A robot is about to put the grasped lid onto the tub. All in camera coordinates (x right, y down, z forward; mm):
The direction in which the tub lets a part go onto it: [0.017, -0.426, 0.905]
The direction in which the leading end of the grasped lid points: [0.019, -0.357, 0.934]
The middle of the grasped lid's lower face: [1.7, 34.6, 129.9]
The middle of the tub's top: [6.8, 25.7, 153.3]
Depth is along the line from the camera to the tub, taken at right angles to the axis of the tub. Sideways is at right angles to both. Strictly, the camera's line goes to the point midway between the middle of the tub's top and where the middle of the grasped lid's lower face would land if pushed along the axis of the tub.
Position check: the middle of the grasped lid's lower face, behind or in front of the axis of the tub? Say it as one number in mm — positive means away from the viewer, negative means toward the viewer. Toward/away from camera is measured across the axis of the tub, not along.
-2.1
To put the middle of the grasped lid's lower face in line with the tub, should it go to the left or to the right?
Right
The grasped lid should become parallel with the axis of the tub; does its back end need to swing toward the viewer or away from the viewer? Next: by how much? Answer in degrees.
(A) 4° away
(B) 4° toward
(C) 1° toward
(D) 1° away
A
